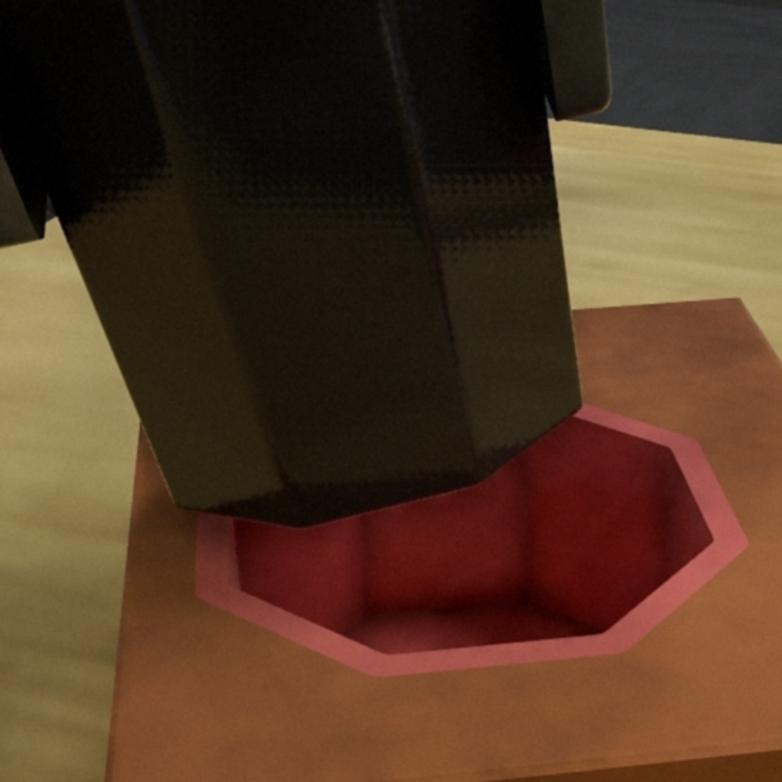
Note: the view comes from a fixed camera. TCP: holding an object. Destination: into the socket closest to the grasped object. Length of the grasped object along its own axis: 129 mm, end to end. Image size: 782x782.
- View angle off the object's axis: 69°
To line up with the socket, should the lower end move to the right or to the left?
Right
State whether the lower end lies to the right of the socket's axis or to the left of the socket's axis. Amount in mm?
10.4 mm left
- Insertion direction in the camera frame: [0.01, 0.89, 0.46]
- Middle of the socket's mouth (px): (464, 512)
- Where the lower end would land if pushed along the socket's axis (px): (380, 486)
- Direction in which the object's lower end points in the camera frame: [0.20, 0.91, 0.37]
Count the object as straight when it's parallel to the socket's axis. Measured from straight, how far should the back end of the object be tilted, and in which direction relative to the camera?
6°, toward the camera
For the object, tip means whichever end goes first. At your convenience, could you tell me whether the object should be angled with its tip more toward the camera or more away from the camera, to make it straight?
Away
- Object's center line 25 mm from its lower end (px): (328, 243)
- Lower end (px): (376, 431)
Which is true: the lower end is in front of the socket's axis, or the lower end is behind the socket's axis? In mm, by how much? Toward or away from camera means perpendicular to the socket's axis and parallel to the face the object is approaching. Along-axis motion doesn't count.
7.4 mm behind
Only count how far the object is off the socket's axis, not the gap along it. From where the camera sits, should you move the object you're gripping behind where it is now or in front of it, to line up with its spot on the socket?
In front
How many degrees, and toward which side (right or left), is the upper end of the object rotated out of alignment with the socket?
10° to the left
